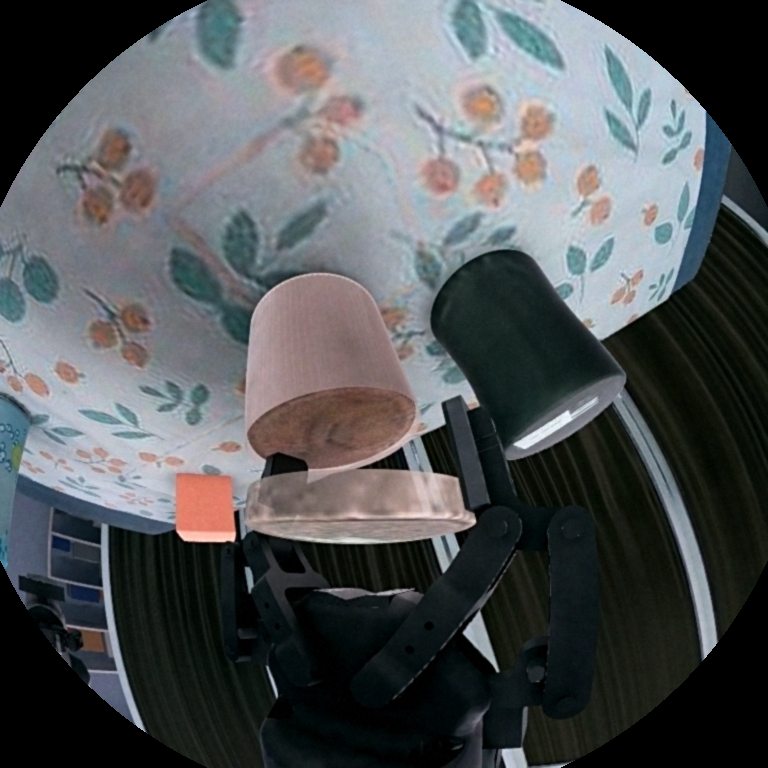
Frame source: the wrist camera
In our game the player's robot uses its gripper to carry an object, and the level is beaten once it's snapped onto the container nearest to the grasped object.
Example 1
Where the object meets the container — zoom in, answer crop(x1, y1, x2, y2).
crop(210, 300, 610, 700)
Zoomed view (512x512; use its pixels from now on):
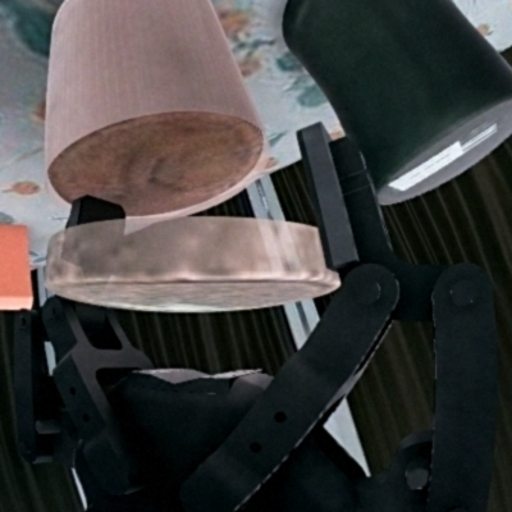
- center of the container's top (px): (159, 175)
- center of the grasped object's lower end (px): (192, 261)
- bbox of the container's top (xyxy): [50, 108, 263, 217]
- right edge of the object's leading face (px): (329, 253)
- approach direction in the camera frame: [-0.26, -0.78, 0.57]
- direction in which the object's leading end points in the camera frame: [-0.04, -0.81, 0.58]
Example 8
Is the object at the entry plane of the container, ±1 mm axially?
no
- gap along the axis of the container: 33 mm
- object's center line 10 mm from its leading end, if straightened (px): (200, 294)
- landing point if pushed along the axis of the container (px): (169, 162)
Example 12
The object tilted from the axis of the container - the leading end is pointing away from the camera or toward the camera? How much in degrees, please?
toward, 1°
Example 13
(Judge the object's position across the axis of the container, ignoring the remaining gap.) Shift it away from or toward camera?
Away
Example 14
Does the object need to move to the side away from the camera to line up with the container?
Yes
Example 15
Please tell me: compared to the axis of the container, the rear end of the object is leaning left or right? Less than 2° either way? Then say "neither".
left
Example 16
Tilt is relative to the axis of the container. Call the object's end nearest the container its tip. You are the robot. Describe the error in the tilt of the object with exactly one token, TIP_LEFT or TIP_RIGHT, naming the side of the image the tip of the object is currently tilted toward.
TIP_RIGHT
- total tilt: 12°
